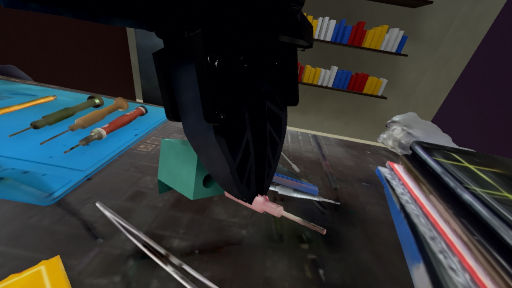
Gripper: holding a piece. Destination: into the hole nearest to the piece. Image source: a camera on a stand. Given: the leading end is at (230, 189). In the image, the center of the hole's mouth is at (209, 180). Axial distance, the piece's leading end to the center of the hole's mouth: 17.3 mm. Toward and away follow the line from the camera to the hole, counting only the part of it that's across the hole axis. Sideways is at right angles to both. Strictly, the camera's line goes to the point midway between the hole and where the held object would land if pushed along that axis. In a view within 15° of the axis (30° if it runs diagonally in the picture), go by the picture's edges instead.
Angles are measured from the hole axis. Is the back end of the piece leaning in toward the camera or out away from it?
away
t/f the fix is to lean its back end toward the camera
true
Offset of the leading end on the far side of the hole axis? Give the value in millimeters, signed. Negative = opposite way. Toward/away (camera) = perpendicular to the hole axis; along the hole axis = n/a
+5.5
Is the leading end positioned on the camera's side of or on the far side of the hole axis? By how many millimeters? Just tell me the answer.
5.5 mm to the far side
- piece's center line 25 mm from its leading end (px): (258, 202)
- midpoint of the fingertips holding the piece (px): (251, 204)
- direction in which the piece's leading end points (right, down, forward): [-0.76, -0.15, 0.63]
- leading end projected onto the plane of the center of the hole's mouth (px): (214, 182)
